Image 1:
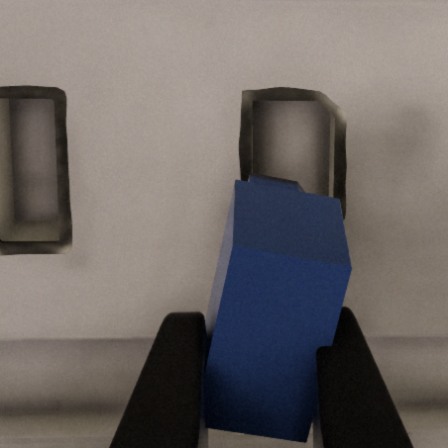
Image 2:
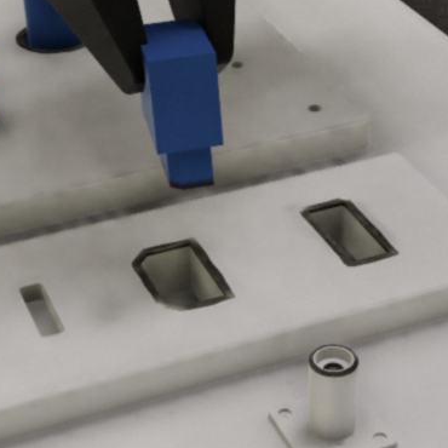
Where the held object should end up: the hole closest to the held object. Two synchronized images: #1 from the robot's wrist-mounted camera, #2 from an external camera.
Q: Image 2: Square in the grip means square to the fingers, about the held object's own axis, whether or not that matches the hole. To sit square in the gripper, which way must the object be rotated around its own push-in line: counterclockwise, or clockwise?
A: It must be rotated counterclockwise, by 12 degrees.

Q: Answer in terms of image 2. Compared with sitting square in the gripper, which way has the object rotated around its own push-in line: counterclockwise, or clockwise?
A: It has rotated clockwise, by 12 degrees.

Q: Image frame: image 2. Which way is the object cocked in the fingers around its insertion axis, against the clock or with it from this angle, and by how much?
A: With the clock, 12°

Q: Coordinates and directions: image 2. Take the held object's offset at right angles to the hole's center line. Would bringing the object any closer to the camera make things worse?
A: No

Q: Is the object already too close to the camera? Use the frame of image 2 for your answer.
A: No

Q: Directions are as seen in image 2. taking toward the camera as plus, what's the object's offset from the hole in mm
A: -5 mm

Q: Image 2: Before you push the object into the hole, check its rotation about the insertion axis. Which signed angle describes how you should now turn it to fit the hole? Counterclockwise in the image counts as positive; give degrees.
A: +11°

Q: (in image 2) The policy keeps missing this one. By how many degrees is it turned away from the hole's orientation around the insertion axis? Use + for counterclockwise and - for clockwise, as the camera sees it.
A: -11°

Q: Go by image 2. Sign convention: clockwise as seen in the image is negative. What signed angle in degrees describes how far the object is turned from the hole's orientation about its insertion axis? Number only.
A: -11

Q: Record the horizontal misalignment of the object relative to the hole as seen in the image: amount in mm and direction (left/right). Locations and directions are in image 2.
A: 2 mm right

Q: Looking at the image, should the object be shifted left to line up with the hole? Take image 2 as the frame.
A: Yes

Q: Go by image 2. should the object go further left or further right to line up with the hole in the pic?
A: further left

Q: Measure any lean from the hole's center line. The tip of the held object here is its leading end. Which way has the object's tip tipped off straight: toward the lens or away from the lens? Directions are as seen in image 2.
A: Toward the lens, by 6°.

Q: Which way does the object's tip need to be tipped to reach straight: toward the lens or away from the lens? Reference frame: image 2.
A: Away from the lens, by 6°.

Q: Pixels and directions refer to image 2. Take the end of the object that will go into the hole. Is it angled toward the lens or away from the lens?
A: Toward the lens

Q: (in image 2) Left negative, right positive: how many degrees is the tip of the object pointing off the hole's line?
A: 3°

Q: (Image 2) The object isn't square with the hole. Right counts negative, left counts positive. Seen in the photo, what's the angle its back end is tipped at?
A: 3°
